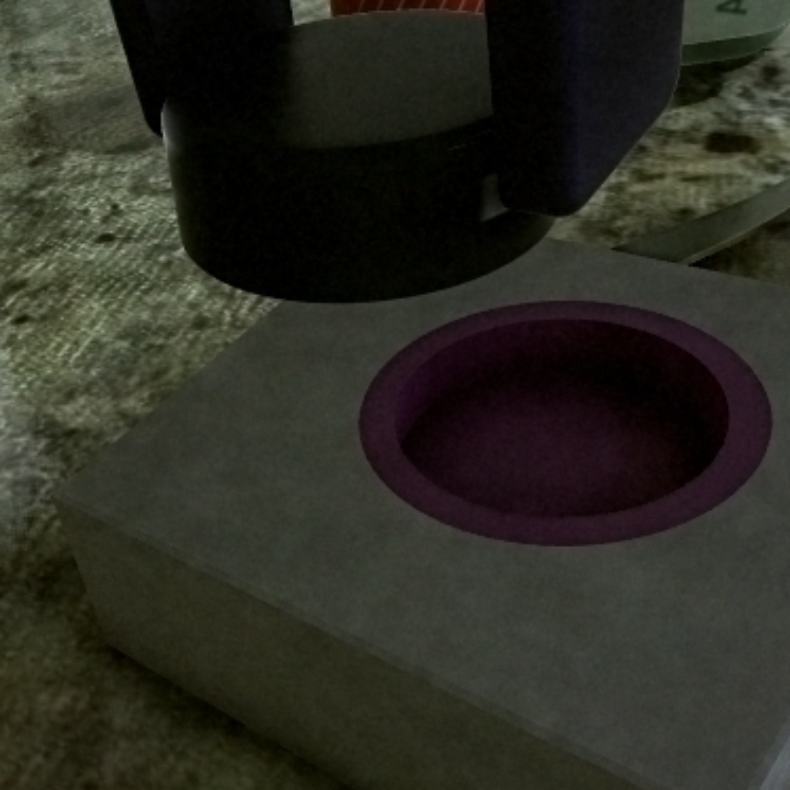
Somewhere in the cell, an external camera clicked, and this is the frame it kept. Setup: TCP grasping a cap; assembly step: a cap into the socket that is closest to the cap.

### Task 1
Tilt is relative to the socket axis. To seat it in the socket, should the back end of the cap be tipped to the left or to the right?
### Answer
left
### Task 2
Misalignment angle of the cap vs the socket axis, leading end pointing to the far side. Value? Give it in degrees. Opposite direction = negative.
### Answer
-3
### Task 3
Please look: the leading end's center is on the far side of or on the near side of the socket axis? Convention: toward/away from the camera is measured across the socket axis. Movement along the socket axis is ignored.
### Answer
Near side
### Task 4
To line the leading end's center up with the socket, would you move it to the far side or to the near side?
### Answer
Far side
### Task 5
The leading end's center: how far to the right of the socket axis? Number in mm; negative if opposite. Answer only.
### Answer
-21.6
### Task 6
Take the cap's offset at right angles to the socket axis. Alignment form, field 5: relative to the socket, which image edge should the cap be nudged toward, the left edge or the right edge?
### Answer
Right edge
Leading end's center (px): (364, 211)
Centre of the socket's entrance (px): (554, 408)
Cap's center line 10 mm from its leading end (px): (361, 116)
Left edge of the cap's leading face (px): (183, 221)
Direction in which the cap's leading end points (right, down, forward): [0.14, 0.72, 0.68]
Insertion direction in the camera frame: [0.19, 0.69, 0.70]
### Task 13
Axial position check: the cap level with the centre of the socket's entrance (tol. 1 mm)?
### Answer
No
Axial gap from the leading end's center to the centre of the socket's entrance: 34.9 mm
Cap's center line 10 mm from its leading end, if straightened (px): (357, 119)
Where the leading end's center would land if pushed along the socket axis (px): (384, 459)
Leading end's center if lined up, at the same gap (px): (571, 150)
